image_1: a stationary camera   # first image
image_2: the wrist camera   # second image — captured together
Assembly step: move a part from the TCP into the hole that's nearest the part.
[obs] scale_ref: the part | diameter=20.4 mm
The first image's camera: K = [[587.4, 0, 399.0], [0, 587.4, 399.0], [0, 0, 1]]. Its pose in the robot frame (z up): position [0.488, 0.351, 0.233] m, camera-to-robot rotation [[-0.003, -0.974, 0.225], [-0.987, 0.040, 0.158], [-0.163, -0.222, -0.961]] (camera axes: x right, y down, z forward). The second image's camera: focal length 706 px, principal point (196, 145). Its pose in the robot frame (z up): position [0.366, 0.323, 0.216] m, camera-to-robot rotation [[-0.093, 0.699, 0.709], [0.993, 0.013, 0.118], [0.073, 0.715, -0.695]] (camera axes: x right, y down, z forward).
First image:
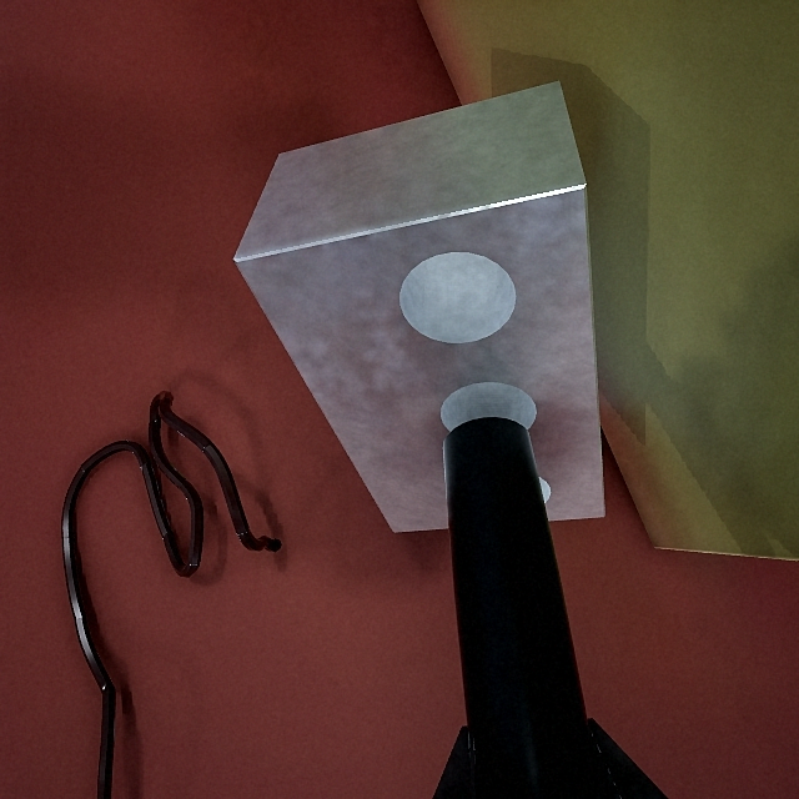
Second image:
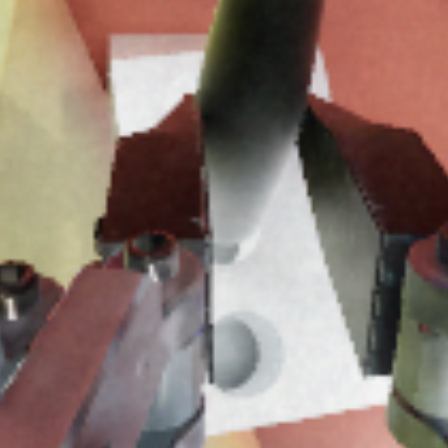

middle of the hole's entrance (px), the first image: (488, 414)
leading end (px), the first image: (485, 440)
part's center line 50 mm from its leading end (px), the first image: (521, 679)
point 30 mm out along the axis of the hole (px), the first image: (491, 533)
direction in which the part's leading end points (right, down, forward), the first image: [-0.04, -0.80, 0.60]
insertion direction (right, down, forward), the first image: [0.07, -0.75, 0.65]
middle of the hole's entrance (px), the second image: (221, 224)
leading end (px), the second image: (226, 209)
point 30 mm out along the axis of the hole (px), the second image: (241, 201)
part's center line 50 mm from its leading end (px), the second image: (240, 140)
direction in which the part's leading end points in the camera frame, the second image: [-0.01, 0.36, 0.93]
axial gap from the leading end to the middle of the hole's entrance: 5.0 mm
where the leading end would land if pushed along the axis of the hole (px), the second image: (224, 213)
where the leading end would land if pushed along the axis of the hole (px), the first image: (485, 422)
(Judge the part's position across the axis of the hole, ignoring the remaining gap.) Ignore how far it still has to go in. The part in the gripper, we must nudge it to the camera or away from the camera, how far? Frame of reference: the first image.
To the camera, 3.0 mm.
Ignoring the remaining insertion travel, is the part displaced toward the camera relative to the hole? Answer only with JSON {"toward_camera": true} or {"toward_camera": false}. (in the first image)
{"toward_camera": false}
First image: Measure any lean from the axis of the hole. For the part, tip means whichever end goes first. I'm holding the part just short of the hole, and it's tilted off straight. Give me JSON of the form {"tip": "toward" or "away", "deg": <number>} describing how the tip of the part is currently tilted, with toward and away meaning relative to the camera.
{"tip": "toward", "deg": 5}
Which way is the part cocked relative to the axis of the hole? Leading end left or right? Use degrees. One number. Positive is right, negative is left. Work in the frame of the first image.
-6
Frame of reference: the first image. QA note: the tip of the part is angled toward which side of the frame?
Left
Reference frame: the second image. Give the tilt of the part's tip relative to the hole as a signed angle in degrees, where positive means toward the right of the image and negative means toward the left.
+6°
